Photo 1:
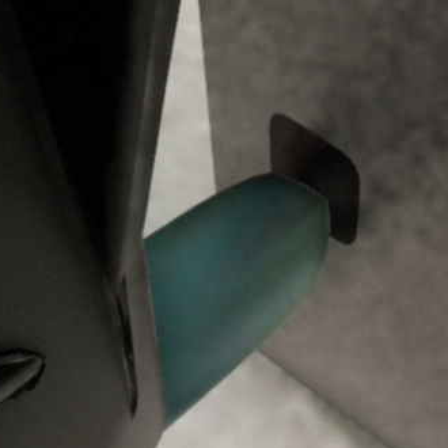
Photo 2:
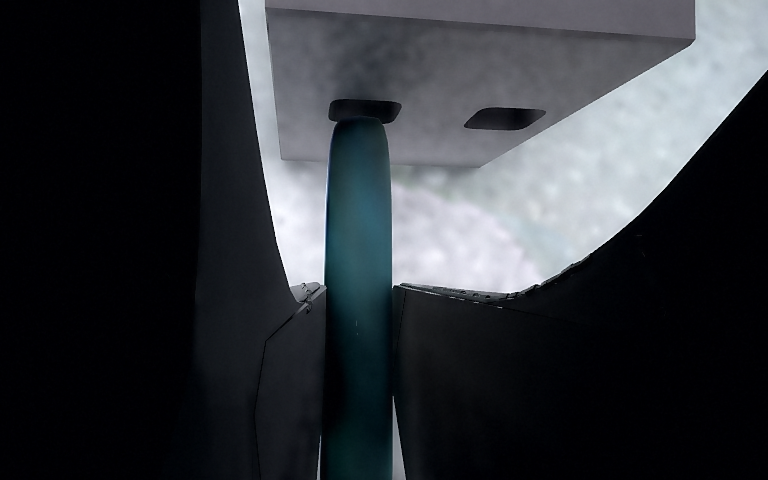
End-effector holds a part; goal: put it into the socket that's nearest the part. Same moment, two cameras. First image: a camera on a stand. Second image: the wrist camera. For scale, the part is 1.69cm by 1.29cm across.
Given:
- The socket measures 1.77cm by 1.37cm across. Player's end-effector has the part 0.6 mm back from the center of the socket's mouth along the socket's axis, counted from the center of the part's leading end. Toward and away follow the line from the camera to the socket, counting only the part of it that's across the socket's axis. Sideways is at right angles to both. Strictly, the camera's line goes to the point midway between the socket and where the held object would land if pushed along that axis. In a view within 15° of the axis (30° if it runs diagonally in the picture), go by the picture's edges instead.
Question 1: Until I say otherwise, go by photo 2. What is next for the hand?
Tilt the part's tail end 10° farther from the camera, pivoting on its leading end. Roll it 7° clockwise, as seen from its tail end. Move the part 0.6 mm right and 5.9 mm closer to the camera. Then guide it straight in.
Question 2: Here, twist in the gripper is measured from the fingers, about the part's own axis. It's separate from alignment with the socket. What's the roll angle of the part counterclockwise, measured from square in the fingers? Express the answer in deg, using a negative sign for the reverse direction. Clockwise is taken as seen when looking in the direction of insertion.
4
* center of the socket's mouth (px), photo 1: (313, 181)
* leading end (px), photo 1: (309, 213)
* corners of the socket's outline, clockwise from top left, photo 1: (268, 103), (363, 165), (354, 253), (270, 195)
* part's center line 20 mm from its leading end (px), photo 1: (194, 303)
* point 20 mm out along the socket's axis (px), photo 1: (196, 291)
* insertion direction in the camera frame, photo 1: [0.58, -0.63, 0.51]
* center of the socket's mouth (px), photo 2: (363, 112)
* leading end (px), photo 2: (360, 122)
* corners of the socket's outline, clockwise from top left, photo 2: (331, 97), (406, 102), (391, 124), (326, 121)
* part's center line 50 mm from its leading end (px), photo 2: (357, 371)
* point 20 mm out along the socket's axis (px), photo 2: (361, 214)
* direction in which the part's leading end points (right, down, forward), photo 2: [0.00, -0.97, 0.23]
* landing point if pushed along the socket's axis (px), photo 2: (360, 119)
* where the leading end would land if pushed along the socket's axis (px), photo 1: (312, 210)
